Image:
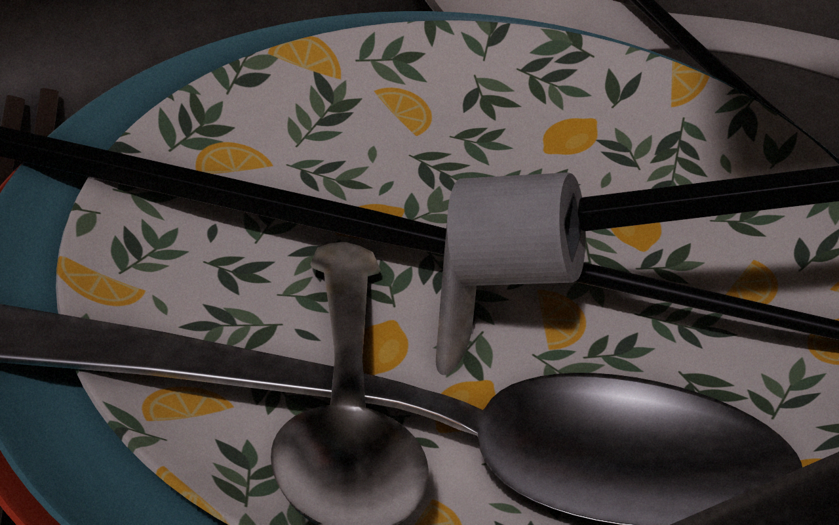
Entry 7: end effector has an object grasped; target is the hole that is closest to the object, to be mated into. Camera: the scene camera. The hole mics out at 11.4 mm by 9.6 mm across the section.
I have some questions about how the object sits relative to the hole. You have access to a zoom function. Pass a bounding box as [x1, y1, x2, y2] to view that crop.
[520, 100, 720, 300]
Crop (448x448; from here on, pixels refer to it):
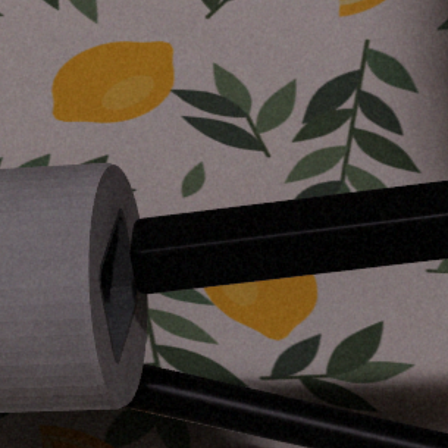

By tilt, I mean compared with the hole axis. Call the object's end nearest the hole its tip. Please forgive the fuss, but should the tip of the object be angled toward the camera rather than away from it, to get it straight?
No

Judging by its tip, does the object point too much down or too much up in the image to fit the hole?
down

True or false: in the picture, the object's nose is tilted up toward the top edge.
False

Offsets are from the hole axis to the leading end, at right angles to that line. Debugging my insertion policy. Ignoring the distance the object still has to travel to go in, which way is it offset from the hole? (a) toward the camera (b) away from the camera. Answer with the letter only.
b

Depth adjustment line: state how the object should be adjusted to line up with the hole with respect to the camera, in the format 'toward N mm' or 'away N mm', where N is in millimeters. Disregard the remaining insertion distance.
toward 1.0 mm

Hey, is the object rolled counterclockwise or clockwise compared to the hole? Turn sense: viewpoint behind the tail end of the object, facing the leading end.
clockwise

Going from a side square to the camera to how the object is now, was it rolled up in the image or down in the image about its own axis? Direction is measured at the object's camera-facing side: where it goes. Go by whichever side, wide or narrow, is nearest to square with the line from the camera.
down

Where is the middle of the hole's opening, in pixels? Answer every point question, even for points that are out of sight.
(119, 285)

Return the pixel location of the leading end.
(134, 257)

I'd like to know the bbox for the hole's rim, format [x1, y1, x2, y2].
[99, 209, 138, 362]

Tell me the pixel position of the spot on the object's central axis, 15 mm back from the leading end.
(293, 238)

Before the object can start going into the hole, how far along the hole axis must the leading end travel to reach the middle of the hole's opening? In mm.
1.3 mm

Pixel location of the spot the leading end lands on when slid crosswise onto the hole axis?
(133, 285)

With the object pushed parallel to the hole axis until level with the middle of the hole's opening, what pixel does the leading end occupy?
(120, 258)
